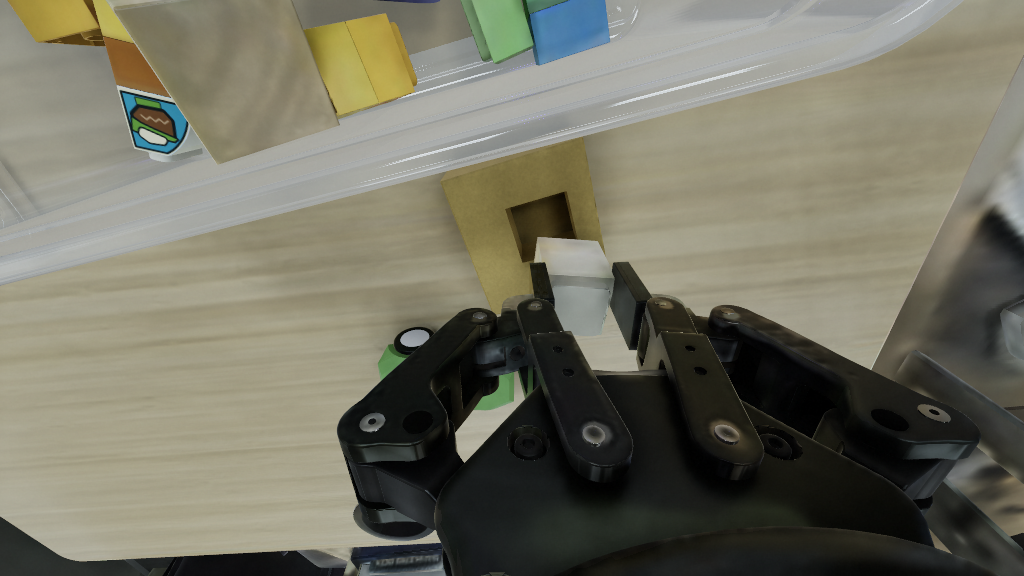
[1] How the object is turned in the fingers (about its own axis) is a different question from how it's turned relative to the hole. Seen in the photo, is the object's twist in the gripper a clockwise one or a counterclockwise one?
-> It's a clockwise twist.
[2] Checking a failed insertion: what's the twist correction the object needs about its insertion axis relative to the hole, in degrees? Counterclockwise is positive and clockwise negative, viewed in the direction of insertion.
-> 21.6°
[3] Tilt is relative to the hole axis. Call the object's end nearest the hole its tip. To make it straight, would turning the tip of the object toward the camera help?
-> No
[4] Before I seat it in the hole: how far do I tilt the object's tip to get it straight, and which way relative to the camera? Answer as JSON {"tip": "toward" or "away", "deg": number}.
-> {"tip": "away", "deg": 2.0}
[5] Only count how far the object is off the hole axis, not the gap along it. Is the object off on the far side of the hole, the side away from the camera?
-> Yes
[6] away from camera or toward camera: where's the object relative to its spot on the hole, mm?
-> away from camera, 19.7 mm
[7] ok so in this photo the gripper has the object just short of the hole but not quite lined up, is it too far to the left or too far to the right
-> too far to the right
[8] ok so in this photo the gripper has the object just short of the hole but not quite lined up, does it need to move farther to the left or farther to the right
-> farther to the left
